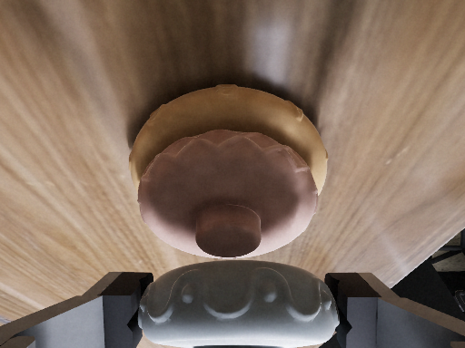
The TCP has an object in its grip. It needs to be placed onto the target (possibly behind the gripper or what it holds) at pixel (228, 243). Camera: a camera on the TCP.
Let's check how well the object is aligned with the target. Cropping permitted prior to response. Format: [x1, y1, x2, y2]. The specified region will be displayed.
[140, 118, 370, 348]
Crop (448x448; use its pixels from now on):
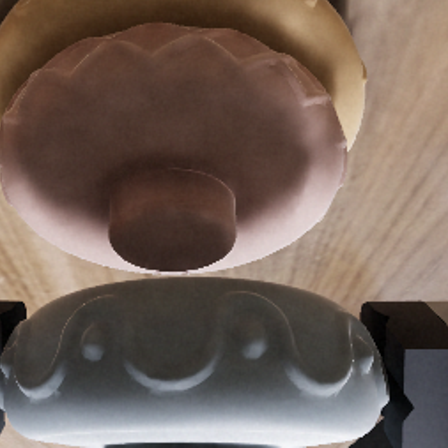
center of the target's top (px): [172, 245]
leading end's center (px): [190, 322]
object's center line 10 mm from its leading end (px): [191, 387]
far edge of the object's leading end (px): [189, 354]
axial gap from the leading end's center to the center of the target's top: 14.4 mm
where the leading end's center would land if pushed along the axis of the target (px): [188, 249]
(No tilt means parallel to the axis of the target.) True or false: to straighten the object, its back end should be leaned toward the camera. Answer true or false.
true
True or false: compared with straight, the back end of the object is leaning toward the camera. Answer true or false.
false
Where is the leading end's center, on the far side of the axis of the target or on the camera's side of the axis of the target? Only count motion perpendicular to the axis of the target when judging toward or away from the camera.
far side
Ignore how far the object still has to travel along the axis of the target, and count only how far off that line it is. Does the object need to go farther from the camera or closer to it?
Closer to the camera, by 1.9 mm.
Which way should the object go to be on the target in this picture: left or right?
left
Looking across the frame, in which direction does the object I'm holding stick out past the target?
To the right.
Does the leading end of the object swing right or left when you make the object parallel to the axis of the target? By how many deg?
1° left
